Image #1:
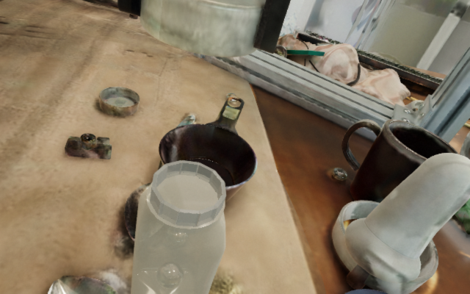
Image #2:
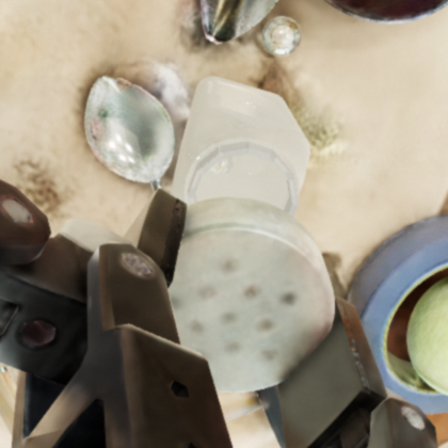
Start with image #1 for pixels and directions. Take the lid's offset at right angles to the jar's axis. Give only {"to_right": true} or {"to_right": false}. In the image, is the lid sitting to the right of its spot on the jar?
{"to_right": false}
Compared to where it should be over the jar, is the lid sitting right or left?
left
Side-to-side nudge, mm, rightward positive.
8 mm
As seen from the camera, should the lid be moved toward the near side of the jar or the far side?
near
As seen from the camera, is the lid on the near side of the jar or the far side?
far
